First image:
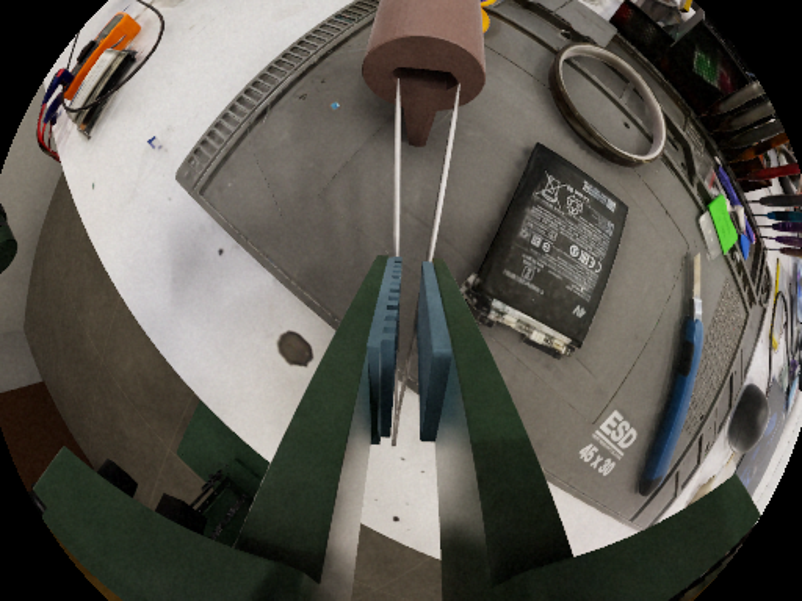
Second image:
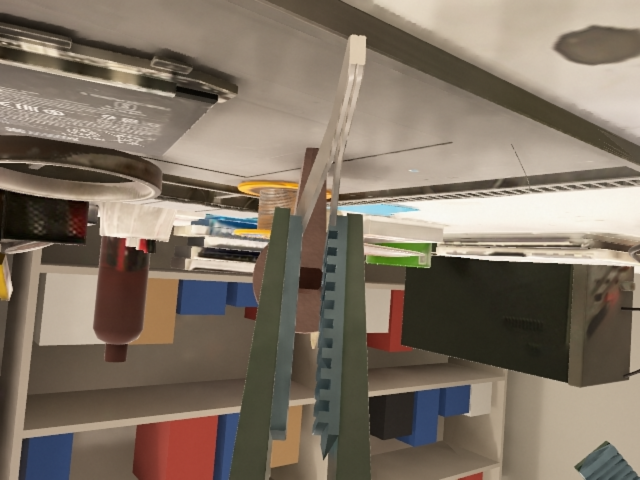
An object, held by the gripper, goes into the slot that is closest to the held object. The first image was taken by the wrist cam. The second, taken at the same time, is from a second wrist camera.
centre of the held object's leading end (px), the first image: x=428, y=80
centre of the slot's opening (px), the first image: x=423, y=78
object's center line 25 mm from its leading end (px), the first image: x=422, y=153
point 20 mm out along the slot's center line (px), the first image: x=418, y=126
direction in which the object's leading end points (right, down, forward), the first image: [0.09, -0.95, -0.31]
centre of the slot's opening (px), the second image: x=305, y=280
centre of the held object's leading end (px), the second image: x=300, y=287
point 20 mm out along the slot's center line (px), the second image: x=308, y=282
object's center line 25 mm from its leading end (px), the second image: x=304, y=270
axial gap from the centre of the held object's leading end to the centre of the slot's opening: 3.1 mm
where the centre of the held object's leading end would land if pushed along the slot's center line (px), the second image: x=300, y=287
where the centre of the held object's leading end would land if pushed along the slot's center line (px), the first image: x=429, y=74
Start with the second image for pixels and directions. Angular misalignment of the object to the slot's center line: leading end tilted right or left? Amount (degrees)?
0.8° left
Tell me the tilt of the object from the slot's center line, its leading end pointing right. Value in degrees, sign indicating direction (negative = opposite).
-0.8
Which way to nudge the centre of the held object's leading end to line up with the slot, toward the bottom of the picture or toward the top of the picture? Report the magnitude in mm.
2.5 mm up
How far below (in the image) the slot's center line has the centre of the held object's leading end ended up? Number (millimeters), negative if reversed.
2.5
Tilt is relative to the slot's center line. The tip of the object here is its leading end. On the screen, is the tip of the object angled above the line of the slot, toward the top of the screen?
No
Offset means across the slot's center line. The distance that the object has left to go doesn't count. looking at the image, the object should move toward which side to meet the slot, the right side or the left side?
the right side
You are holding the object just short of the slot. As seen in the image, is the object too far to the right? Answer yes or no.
No
